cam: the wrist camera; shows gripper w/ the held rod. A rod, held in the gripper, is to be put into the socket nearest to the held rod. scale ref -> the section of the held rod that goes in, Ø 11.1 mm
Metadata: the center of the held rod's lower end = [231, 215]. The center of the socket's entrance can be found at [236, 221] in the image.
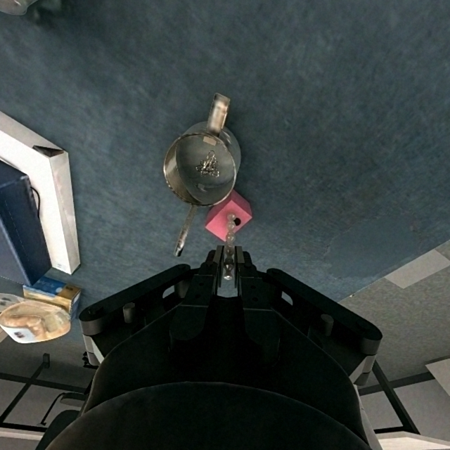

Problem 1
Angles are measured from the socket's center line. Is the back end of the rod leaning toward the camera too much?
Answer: No
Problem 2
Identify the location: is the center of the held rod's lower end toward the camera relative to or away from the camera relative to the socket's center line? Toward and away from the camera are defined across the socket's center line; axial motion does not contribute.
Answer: Toward
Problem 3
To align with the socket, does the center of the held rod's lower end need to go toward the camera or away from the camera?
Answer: Away
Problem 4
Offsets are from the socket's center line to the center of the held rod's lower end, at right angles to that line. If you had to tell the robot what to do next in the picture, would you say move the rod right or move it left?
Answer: I'd say move it right.
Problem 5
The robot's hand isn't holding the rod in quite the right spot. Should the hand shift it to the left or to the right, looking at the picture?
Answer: It should shift it to the right.
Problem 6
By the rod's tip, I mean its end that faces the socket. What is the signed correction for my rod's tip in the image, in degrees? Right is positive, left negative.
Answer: -3°
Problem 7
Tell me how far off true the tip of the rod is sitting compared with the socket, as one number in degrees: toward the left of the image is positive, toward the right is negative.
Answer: -3°
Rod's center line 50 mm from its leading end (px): [229, 250]
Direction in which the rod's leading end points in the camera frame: [0.07, -0.77, 0.64]
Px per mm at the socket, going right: 0.8
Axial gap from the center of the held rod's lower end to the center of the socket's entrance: 2 mm
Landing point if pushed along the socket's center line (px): [231, 214]
